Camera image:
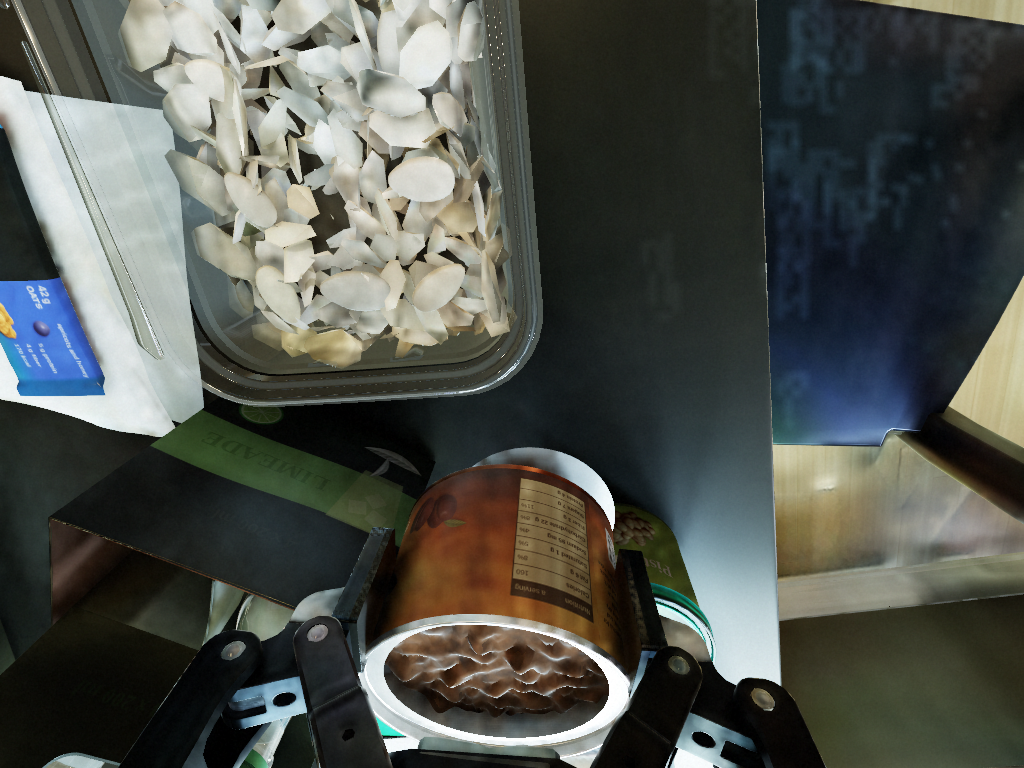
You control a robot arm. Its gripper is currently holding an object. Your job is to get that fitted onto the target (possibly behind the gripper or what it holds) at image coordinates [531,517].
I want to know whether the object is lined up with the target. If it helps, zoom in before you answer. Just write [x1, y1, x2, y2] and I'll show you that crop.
[320, 328, 760, 768]
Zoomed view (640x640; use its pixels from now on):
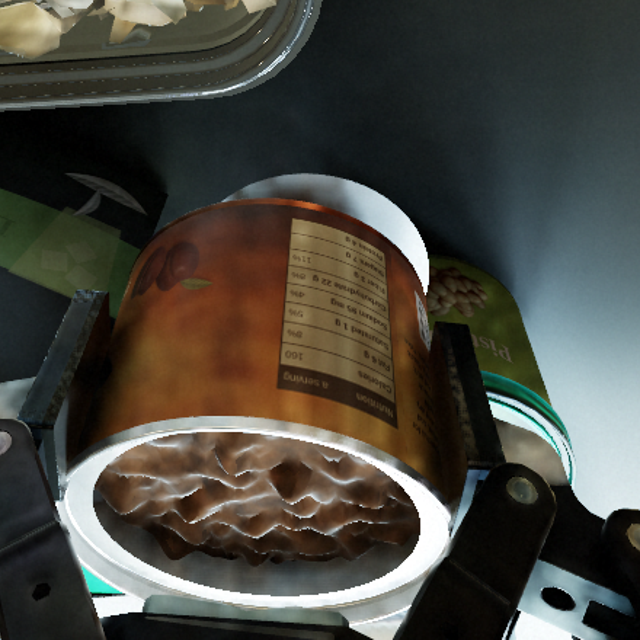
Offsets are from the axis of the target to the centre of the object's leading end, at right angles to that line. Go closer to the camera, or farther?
Closer.
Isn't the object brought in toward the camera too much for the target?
No
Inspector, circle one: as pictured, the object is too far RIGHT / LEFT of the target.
Left
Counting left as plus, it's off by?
8.9 mm
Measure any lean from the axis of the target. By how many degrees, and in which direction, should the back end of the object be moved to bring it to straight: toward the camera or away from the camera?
8°, toward the camera
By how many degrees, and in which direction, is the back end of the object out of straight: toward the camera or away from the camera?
8°, away from the camera
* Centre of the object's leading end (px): (275, 308)
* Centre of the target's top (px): (308, 275)
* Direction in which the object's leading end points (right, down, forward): [0.07, -0.54, 0.84]
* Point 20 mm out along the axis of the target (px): (306, 324)
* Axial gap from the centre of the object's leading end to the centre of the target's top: 12.5 mm
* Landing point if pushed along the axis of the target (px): (278, 279)
